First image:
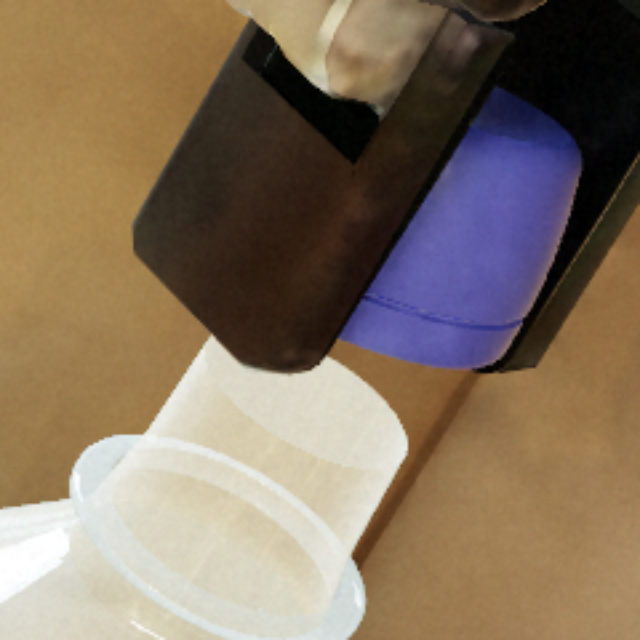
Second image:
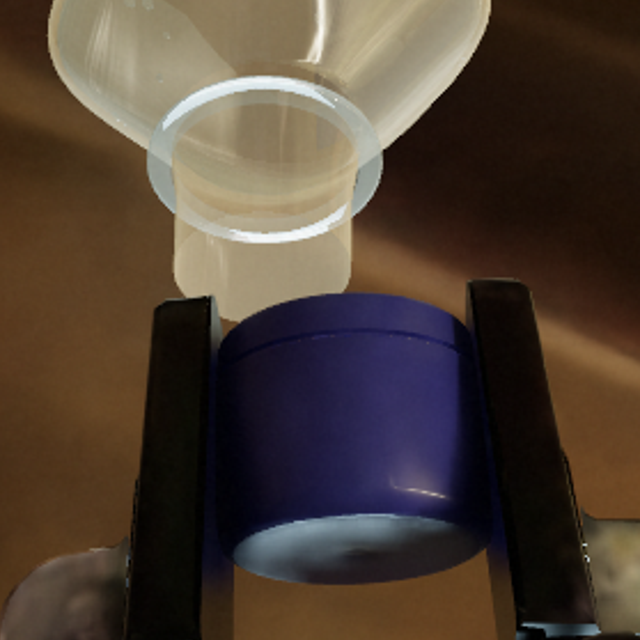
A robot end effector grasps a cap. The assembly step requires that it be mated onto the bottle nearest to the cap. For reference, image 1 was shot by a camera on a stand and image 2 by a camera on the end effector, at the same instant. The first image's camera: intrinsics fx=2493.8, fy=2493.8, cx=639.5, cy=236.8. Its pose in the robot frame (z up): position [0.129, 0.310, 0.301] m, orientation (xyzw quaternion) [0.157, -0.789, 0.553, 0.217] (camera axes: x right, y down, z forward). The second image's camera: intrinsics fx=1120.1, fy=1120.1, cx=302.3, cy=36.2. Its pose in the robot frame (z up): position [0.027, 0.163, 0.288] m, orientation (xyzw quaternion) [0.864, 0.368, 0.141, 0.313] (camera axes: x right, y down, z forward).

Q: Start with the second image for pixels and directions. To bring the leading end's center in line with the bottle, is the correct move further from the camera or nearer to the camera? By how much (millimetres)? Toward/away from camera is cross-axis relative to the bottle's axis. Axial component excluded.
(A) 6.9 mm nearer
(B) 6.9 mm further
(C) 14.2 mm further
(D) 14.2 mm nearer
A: B
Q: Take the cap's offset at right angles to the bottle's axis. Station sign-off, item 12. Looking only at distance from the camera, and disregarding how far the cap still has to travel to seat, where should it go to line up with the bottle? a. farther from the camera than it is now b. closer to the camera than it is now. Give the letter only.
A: a
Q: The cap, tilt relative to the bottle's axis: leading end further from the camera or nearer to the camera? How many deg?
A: nearer, 10°
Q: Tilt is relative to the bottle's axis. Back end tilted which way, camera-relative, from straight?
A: Away from the camera.
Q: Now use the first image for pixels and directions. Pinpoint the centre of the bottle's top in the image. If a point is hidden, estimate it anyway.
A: (307, 396)
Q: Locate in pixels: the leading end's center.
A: (359, 300)
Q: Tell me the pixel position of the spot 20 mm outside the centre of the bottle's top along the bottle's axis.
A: (404, 236)
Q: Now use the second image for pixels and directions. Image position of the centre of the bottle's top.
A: (263, 271)
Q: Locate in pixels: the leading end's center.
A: (345, 348)
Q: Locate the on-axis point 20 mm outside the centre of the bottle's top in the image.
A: (260, 410)
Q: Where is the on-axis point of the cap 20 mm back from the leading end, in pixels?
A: (355, 533)
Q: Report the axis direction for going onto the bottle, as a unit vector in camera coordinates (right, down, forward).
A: [-0.01, -0.64, 0.76]
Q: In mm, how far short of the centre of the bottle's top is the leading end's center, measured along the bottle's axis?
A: 16.5 mm
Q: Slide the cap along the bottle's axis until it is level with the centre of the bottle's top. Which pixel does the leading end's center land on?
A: (339, 235)
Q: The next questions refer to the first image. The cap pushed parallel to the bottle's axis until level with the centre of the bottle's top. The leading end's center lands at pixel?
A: (276, 438)
